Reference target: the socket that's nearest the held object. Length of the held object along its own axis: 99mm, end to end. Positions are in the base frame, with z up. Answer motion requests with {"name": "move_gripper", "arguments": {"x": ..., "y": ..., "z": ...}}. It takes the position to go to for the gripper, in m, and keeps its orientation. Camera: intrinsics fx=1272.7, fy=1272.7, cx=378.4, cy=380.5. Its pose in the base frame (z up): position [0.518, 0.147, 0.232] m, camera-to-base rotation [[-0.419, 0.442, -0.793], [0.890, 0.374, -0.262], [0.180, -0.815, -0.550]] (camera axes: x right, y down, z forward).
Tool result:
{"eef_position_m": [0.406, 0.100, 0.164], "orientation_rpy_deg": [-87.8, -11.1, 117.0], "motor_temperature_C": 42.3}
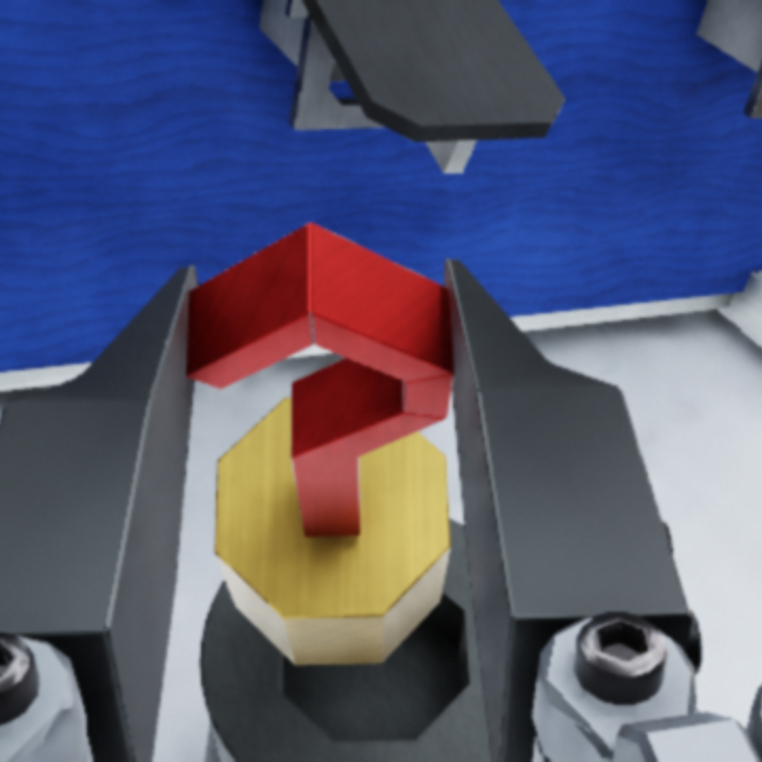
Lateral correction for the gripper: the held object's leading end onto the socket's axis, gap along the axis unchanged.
{"name": "move_gripper", "arguments": {"x": 0.406, "y": 0.106, "z": 0.164}}

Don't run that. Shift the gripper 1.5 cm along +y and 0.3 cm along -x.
{"name": "move_gripper", "arguments": {"x": 0.403, "y": 0.115, "z": 0.164}}
